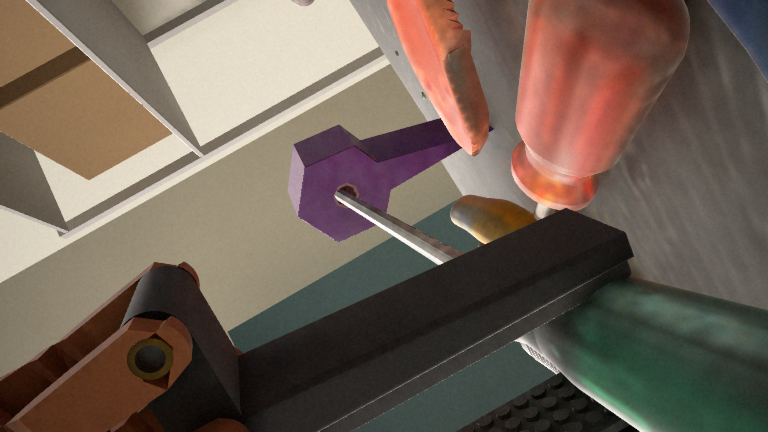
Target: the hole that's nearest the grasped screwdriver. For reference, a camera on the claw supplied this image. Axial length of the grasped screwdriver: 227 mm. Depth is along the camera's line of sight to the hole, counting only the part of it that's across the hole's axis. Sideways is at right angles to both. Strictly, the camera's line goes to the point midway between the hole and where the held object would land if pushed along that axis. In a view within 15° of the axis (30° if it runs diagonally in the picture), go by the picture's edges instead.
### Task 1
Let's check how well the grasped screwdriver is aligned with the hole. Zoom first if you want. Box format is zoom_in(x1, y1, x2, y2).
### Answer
zoom_in(280, 150, 380, 250)
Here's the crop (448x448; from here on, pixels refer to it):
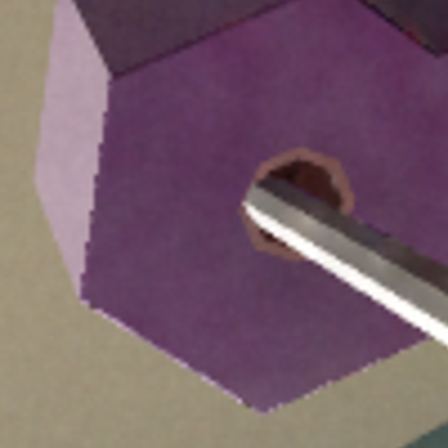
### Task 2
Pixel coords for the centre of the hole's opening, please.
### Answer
(297, 204)
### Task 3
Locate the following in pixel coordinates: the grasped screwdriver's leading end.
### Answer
(269, 201)
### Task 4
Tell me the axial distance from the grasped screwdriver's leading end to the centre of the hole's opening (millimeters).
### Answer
12.1 mm
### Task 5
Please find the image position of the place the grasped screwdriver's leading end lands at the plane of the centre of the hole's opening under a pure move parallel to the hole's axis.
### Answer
(243, 155)
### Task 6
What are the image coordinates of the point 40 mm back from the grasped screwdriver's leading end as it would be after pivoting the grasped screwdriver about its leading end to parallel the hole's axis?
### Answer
(372, 382)
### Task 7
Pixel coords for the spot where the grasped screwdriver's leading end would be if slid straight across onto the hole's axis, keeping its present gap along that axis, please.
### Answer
(325, 252)
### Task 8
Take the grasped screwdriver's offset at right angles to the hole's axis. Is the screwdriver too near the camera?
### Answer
Yes
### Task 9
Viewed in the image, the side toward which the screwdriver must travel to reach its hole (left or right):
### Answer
Right
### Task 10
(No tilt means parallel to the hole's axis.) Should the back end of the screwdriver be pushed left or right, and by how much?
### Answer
Left, 10°
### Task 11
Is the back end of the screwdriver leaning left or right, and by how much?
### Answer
Right, 10°
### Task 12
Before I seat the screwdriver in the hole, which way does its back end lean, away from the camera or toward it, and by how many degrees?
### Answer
Toward the camera, by 10 degrees.
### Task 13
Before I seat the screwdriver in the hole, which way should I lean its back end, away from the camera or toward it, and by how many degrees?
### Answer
Away from the camera, by 10 degrees.
